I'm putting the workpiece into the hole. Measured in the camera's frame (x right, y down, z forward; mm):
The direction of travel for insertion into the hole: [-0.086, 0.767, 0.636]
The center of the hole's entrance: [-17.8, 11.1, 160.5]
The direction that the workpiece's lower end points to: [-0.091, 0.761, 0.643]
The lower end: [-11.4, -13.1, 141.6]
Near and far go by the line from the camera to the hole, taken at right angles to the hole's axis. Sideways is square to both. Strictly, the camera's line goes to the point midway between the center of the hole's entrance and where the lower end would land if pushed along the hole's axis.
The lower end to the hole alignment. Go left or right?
left
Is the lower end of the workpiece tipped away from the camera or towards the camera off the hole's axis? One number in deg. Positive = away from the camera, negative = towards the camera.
1
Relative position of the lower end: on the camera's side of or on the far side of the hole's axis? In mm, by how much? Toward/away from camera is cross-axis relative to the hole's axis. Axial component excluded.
far side, 0.7 mm
